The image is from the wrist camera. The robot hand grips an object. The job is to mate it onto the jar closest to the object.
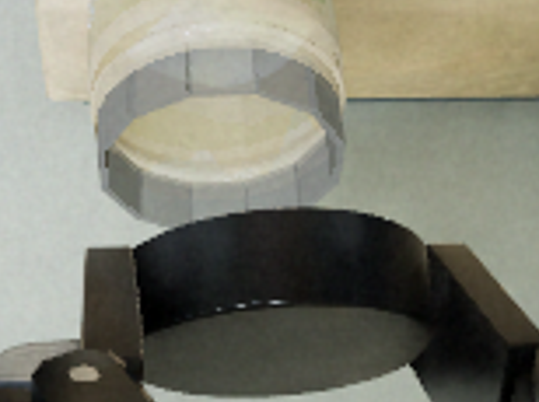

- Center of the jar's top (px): (221, 168)
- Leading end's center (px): (271, 271)
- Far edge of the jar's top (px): (227, 234)

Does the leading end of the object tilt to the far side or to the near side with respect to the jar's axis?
Near side

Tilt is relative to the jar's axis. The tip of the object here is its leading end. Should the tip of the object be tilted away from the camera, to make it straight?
Yes
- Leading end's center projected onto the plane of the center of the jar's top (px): (262, 157)
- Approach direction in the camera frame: [0.02, -0.76, 0.65]

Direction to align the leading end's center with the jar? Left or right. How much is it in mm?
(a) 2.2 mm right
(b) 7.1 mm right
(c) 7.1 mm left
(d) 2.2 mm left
c
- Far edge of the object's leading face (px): (271, 321)

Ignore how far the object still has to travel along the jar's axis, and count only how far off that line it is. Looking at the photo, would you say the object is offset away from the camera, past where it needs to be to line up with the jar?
No

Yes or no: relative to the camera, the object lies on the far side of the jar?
No
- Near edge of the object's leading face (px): (270, 207)
